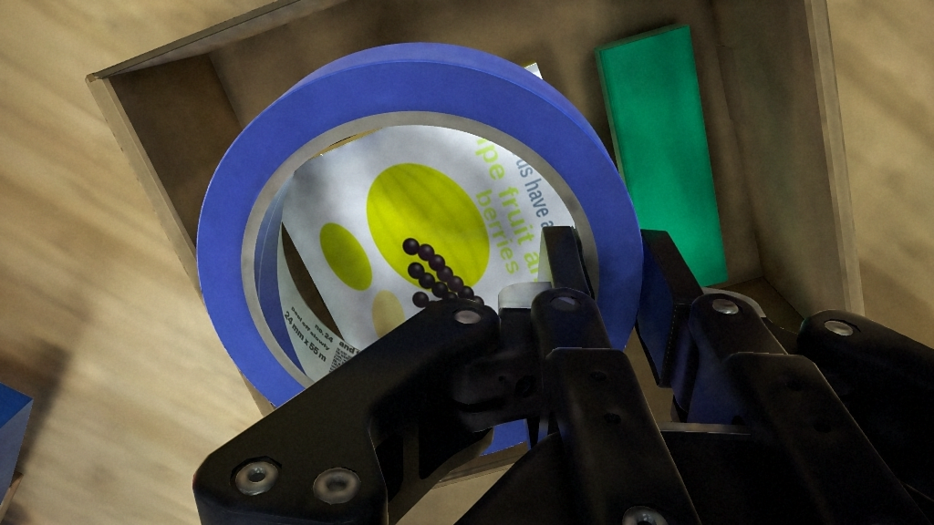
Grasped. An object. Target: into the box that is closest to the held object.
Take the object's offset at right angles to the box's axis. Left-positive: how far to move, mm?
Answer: -22.7 mm
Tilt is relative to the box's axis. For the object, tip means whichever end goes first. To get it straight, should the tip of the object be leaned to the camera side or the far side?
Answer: Lean it 4° to the far side.
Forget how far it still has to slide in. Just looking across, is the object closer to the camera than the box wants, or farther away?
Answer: closer
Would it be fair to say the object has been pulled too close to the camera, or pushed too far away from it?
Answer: pulled
